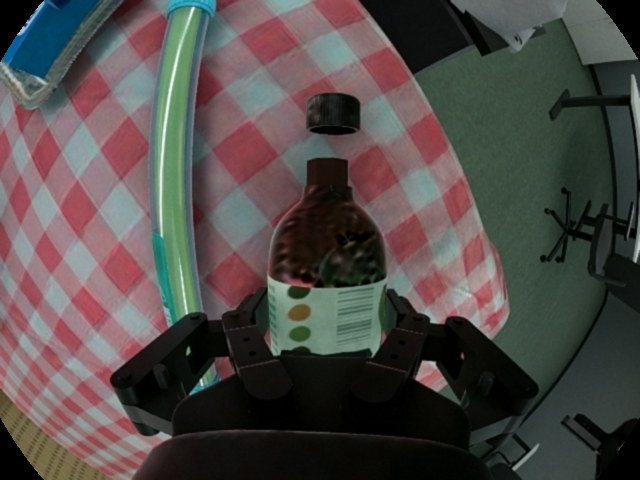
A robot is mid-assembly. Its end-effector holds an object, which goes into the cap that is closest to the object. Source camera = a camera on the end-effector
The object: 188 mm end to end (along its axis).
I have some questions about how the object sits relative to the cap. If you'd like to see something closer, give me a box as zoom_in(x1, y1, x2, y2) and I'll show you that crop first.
zoom_in(210, 50, 460, 300)
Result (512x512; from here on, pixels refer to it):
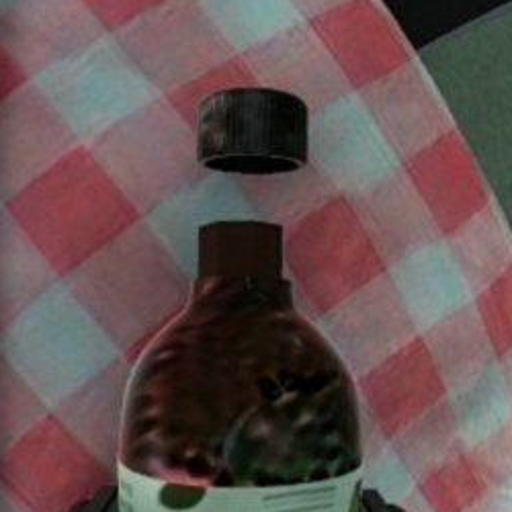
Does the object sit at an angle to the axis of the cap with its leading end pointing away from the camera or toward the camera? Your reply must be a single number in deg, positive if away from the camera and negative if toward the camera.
8
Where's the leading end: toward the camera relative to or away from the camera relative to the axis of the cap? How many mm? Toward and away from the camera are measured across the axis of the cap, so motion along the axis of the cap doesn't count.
Can't tell exactly from this view: probably between 1.0 mm away and 13.0 mm away. A closer look or another angle would help.
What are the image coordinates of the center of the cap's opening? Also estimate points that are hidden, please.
(251, 165)
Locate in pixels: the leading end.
(242, 228)
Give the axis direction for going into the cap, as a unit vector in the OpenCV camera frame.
[0.02, -0.97, -0.24]
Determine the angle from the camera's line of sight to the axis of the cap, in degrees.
79°
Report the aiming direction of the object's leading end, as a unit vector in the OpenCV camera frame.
[0.01, -0.99, -0.10]
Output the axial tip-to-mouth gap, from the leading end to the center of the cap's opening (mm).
16.5 mm
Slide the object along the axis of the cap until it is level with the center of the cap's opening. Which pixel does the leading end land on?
(243, 168)
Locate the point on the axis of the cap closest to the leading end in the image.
(250, 227)
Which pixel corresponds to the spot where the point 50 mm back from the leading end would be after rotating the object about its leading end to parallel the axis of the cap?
(238, 411)
